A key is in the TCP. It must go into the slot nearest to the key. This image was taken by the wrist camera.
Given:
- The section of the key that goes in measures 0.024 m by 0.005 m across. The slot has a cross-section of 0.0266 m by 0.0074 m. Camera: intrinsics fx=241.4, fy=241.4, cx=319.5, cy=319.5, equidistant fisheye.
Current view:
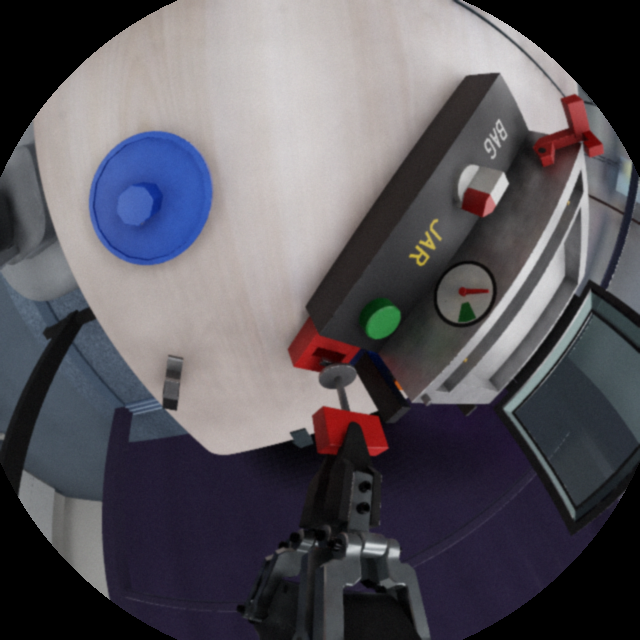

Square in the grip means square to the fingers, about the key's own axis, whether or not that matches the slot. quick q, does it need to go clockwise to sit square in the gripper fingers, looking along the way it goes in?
no

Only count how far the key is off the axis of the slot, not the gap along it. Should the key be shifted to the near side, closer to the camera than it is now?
Yes

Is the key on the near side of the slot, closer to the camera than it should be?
No

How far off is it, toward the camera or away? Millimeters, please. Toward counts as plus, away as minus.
-2.9 mm

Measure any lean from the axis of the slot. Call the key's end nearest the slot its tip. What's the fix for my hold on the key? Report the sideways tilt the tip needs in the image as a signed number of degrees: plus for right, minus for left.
-10°

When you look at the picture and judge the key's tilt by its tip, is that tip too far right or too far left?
The tip is too far right.
